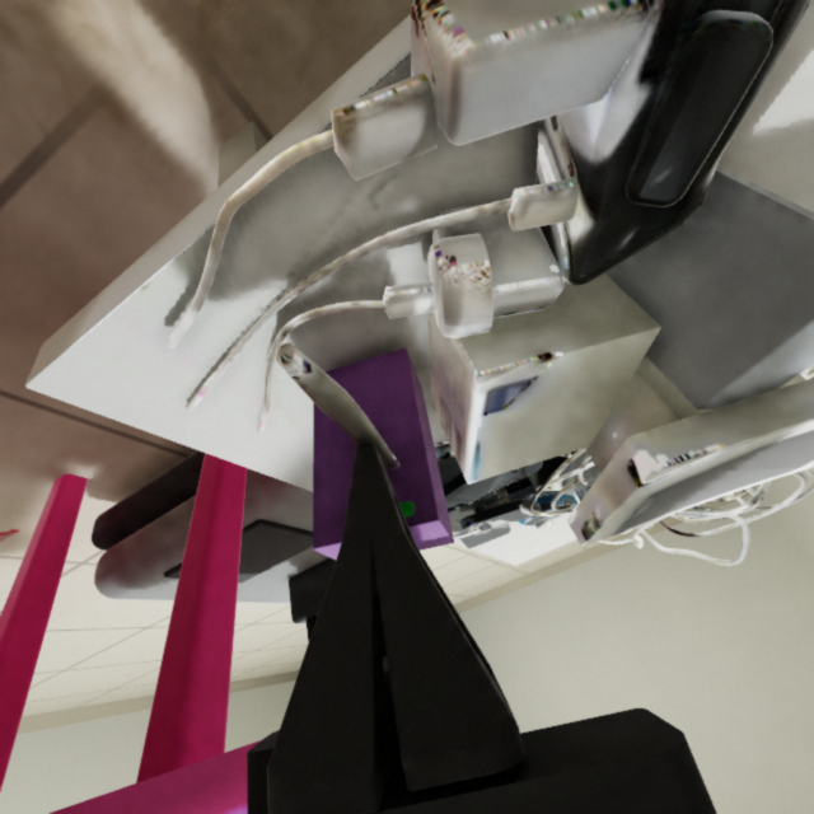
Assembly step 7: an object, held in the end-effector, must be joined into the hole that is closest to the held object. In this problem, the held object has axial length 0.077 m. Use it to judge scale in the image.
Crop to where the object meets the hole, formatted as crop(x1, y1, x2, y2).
crop(310, 420, 440, 550)
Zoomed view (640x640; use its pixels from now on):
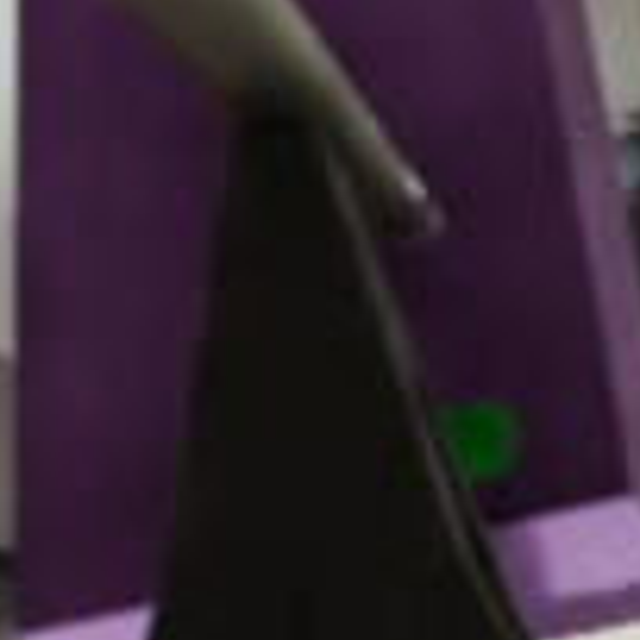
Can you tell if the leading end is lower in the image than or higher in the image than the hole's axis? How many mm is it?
17 mm higher
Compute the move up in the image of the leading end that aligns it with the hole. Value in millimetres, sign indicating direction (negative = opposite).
-17
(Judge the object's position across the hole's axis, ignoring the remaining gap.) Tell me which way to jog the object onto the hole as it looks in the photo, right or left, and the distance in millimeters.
Right, 3 millimeters
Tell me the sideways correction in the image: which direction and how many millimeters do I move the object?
Right, 3 mm
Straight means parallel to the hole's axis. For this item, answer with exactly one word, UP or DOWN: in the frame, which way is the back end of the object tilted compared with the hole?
DOWN
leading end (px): [397, 236]
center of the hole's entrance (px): [442, 448]
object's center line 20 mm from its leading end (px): [310, 140]
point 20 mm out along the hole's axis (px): [356, 354]
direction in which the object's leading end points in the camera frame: [0.26, 0.47, 0.85]
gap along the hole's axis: 1 mm
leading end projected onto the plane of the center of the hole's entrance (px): [401, 242]
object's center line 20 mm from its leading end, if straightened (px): [311, 122]
